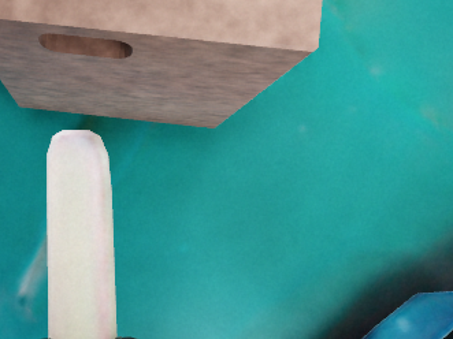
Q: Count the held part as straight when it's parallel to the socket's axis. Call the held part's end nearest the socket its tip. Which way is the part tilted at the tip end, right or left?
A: Left

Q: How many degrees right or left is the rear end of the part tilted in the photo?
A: 7.6° right.
